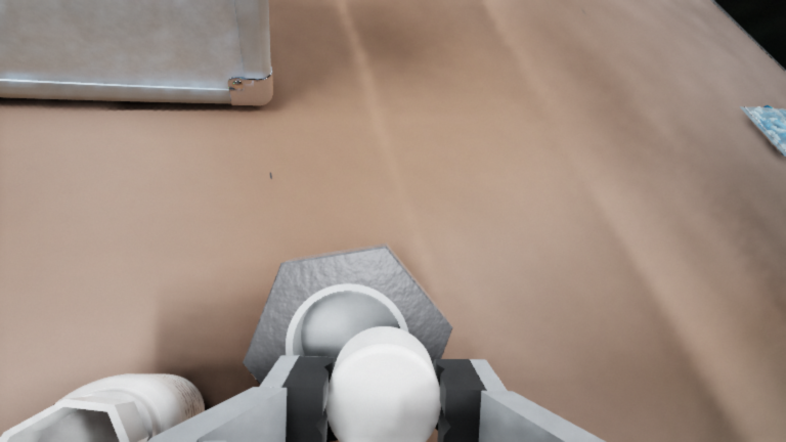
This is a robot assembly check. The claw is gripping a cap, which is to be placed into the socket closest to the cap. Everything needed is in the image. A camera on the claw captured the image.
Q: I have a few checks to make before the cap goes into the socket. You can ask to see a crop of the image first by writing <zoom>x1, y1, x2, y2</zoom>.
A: <zoom>240, 142, 540, 442</zoom>
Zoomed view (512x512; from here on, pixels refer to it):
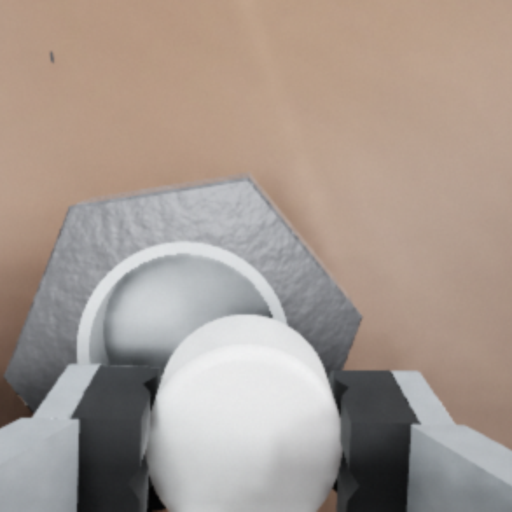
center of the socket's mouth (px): (183, 348)
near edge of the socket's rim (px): (198, 255)
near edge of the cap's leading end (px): (258, 314)

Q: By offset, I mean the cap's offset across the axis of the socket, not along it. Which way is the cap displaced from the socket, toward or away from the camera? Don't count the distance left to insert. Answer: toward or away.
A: away

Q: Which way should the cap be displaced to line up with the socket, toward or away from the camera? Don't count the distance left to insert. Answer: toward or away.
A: toward
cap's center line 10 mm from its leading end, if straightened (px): (243, 431)
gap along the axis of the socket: 1 mm
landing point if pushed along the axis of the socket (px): (244, 395)
